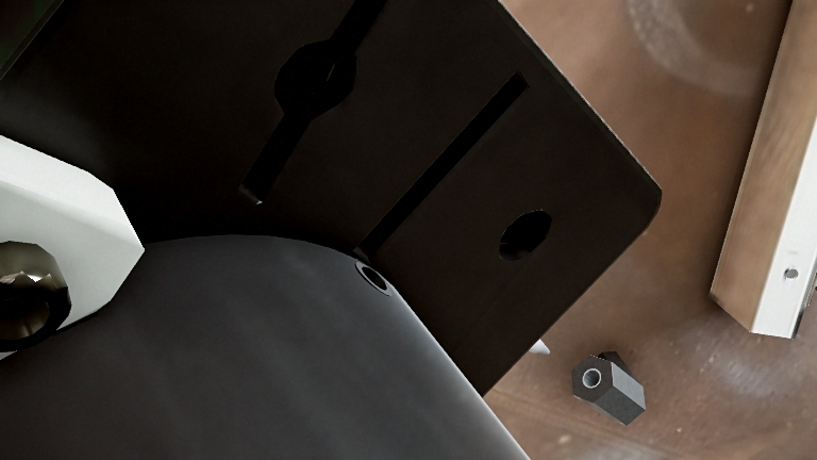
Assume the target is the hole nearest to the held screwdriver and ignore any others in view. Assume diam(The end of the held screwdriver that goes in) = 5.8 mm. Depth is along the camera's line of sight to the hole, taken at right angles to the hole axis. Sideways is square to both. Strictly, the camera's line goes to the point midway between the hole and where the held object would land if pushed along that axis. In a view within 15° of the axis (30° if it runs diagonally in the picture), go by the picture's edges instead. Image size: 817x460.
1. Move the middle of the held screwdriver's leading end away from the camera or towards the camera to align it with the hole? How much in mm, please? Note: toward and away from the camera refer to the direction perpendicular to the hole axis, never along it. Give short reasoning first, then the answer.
Leading end at [547, 352], hole at [591, 378]
Gap along the axis ≈ 37.2 mm
Pushed straight in, it lands at [592, 384]
Its miss has a component of 4.5 px towards the camera
Scale that way ≈ 2.22 px/mm
Offset = 4.5 / 2.22 = 2.0 mm
=> 2.0 mm away
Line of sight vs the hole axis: 32°
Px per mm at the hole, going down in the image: 2.5
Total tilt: 11°
